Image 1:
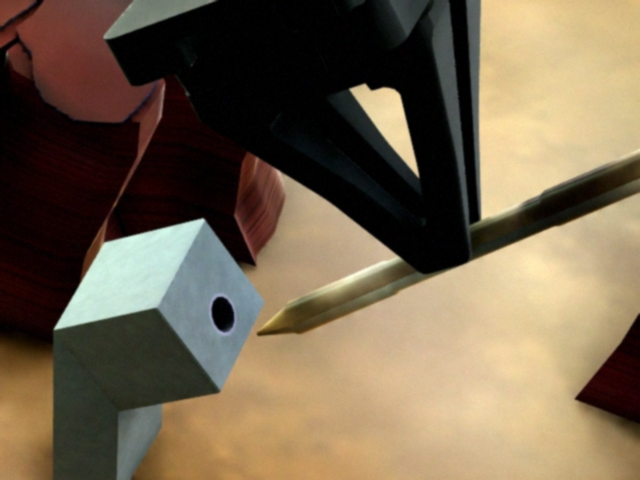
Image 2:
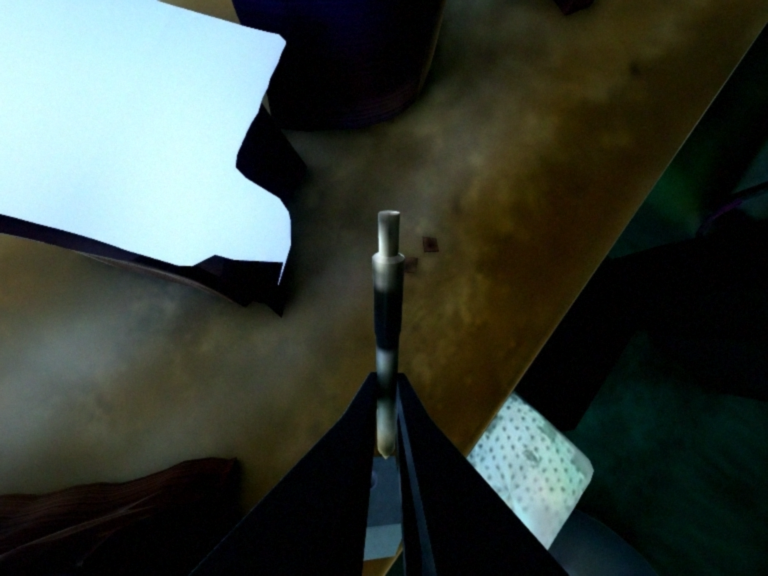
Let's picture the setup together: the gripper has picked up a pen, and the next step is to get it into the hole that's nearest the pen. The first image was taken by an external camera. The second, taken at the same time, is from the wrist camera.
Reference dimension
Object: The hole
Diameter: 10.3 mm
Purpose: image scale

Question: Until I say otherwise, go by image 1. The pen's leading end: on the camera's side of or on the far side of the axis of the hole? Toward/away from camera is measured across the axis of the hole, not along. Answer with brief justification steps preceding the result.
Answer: Image 1: leading end at [257, 334], hole at [222, 314]
Image 2: leading end at [385, 458], hole at [367, 478]
Let g be the gap along the axis, d the offset away from image 1's camera, and s the offset downward in image 1
s ≈ 7.3 mm
In image 1 it looks 8.3 mm out along the axis: 0.79 g + 0.61 d = 8.3
In image 2 it looks 8.1 mm across the axis (right is positive): -0.94 d + 0.33 s = 8.1
Solving: g = 15.2 mm, d = -6.1 mm
=> Camera's side
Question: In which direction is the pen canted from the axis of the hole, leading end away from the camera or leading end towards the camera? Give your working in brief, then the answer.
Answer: If it were straight, the pen would be seen about 53° from end-on
It's seen about 58° from end-on
Its back end leans 58 - 53 = 5° away from the camera, so its leading end points towards the camera
=> Towards
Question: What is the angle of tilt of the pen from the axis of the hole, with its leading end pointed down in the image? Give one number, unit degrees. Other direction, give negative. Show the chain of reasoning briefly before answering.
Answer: Leading end at [257, 334]
50 mm back along its center line: [405, 271]
If it were straight, that would be at [407, 303]
The difference has a component of 32.4 px up in the image
At about 3.79 px/mm, that's 32.4 / 3.79 = 8.5 mm
Its back end leans asin(8.5 / 50) = 10° that way, so its leading end points down in the image
=> 10
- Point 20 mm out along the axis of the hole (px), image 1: [278, 302]
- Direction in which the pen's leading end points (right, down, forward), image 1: [-0.79, 0.35, 0.50]
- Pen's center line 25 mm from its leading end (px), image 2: [386, 434]
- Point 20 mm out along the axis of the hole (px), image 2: [371, 458]
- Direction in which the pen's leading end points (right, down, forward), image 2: [0.00, 0.86, 0.51]
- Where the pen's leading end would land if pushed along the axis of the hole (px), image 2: [382, 473]
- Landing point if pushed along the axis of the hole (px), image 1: [215, 342]
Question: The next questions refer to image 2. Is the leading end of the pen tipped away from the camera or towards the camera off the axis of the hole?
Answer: Away
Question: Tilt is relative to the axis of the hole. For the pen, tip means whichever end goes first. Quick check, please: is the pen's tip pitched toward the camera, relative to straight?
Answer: No
